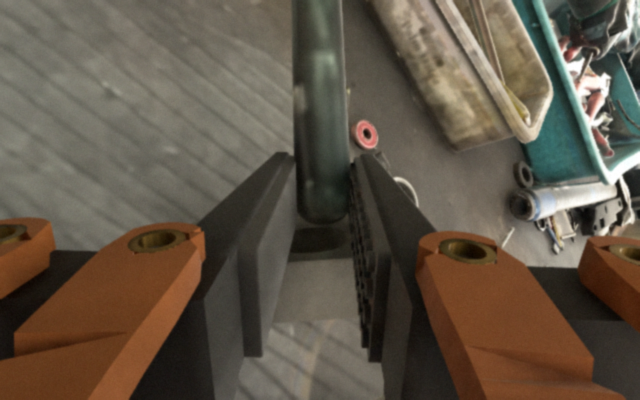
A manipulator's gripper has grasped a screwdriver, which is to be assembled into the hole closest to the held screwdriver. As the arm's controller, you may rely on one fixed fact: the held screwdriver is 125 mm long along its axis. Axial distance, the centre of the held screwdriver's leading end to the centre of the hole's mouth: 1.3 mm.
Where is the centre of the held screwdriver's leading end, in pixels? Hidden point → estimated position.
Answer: [324, 223]
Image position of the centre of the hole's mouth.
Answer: [311, 239]
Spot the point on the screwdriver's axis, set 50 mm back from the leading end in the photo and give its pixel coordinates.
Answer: [314, 55]
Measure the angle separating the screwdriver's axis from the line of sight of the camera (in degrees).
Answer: 63 degrees
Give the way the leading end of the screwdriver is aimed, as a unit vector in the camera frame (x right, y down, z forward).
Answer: [0.06, 0.92, 0.38]
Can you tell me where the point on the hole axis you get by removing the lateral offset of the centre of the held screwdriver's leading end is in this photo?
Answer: [311, 235]
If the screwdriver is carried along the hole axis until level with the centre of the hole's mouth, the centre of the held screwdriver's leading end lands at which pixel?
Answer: [324, 227]
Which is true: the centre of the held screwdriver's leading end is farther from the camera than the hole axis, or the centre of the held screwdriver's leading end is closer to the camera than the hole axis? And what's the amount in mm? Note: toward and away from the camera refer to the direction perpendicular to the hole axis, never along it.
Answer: Farther, 8 mm
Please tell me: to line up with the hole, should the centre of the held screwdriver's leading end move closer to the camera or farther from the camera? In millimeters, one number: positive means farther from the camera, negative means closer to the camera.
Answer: -8
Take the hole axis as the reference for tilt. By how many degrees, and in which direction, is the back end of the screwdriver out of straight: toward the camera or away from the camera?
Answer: 3°, toward the camera
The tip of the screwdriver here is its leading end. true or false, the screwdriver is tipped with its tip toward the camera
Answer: false
